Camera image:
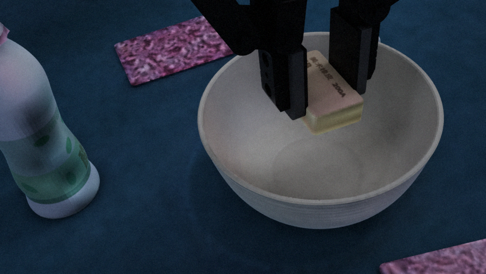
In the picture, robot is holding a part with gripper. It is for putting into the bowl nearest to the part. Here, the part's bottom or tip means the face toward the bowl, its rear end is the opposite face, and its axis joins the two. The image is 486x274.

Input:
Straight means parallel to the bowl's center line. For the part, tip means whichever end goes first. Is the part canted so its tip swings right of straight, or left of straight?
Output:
Left
